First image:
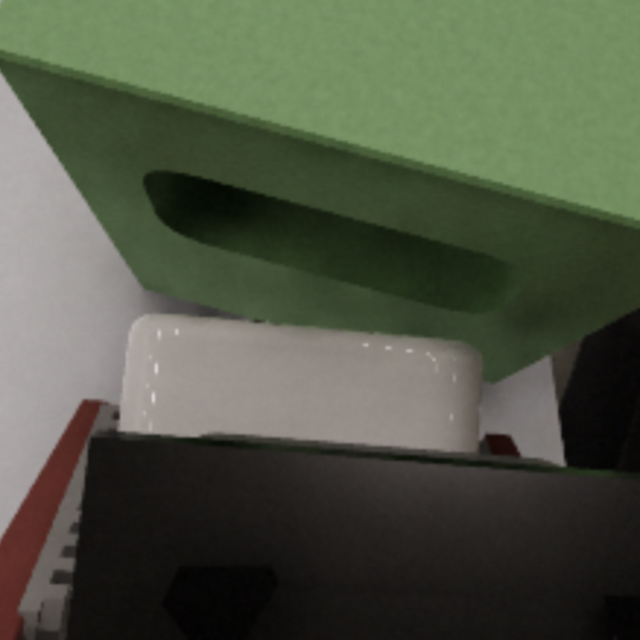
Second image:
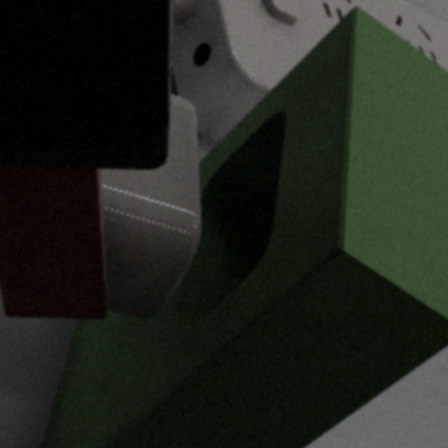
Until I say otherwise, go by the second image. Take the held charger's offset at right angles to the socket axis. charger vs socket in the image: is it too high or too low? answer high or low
low
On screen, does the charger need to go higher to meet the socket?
Yes
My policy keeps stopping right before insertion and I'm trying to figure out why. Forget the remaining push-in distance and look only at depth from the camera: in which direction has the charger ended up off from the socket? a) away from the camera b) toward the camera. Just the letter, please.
a
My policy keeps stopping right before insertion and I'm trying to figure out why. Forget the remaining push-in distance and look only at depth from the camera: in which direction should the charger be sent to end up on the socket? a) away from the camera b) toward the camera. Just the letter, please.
b
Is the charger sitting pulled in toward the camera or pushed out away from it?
Pushed out away from the camera, 3.9 mm.
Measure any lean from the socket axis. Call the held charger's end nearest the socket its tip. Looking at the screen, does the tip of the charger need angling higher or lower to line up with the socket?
Lower
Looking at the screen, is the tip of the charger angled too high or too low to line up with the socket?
Too high
